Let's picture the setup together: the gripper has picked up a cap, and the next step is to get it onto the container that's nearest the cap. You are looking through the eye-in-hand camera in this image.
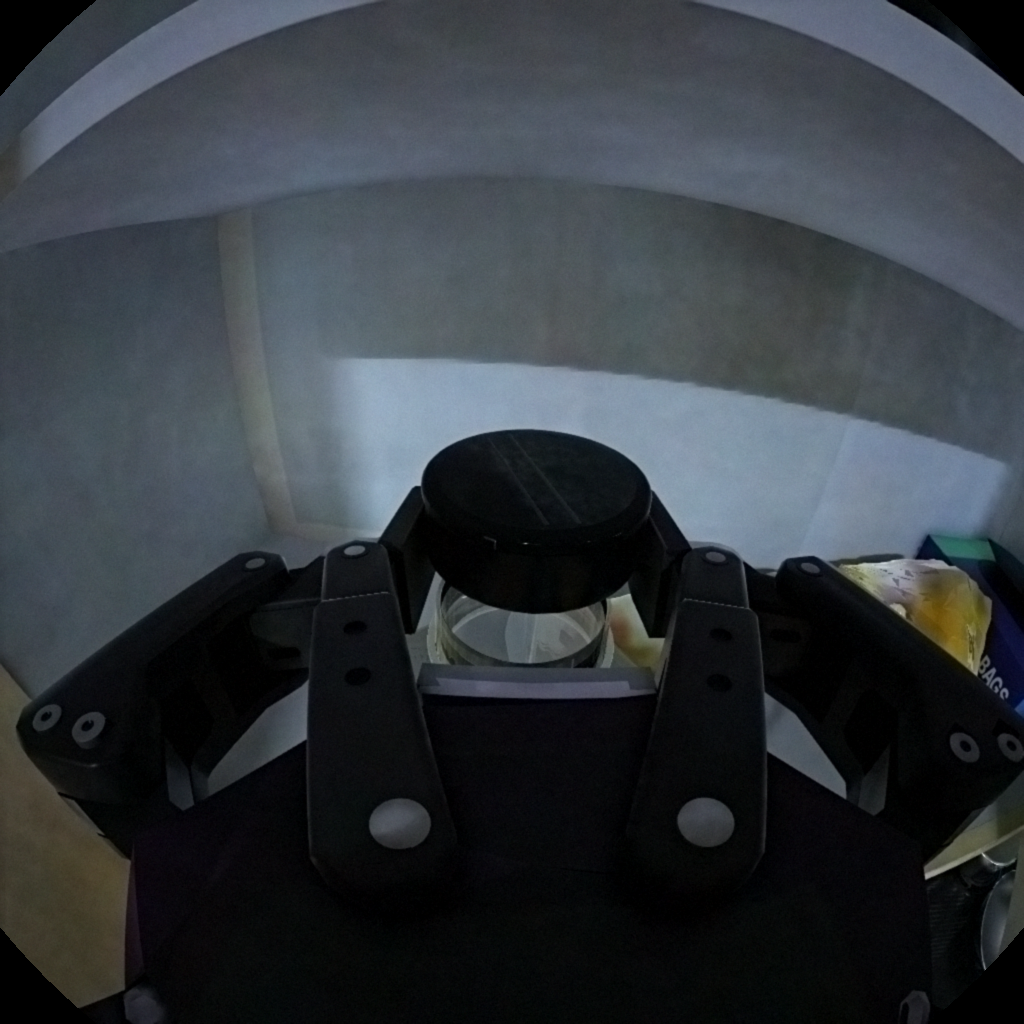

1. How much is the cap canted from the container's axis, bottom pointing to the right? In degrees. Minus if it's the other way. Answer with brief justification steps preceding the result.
Bottom at [532, 538]
10 mm back along its center line: [535, 506]
If it were straight, that would be at [535, 506]
The difference has a component of 0.2 px to the left
At about 4.07 px/mm, that's 0.2 / 4.07 = 0.0 mm
Its back end leans asin(0.0 / 10) = 0° that way
Answer: 0
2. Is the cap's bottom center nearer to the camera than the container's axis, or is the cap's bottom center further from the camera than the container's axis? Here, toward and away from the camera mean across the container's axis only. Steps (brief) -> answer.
Bottom at [532, 538], container at [524, 597]
Gap along the axis ≈ 17.1 mm
Pushed straight on, it lands at [528, 587]
Its miss has a component of 10.2 px further from the camera
Scale that way ≈ 2.46 px/mm
Offset = 10.2 / 2.46 = 4.1 mm
Answer: Further
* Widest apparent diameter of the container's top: 178 px
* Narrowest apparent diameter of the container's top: 124 px
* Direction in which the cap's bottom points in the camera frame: [-0.04, 0.84, 0.55]
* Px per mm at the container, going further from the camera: 2.5
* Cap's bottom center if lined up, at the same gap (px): [528, 548]
